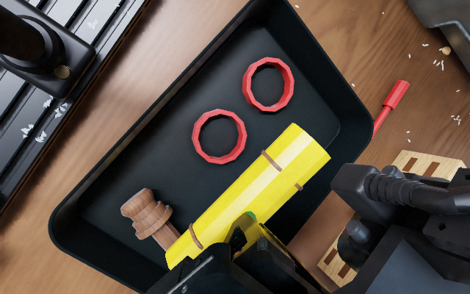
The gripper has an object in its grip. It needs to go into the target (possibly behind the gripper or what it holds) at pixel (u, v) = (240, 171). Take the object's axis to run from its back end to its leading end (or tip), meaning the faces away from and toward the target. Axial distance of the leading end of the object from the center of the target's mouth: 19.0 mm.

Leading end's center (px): (245, 205)
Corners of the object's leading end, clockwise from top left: (291, 120), (328, 158), (204, 278), (164, 250)
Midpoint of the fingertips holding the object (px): (245, 224)
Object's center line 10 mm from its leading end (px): (246, 210)
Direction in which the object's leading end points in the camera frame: [-0.09, -0.24, 0.97]
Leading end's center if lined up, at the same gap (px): (248, 176)
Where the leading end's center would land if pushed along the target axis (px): (237, 197)
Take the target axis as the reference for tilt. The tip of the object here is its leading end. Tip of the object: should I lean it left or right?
Left.
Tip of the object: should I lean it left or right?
Left.
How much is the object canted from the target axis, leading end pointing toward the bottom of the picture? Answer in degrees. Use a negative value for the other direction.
-4
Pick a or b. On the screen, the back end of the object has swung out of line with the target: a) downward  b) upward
a
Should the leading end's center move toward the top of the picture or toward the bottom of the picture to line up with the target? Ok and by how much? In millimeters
24 mm up
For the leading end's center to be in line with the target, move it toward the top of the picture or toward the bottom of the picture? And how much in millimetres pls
24 mm up
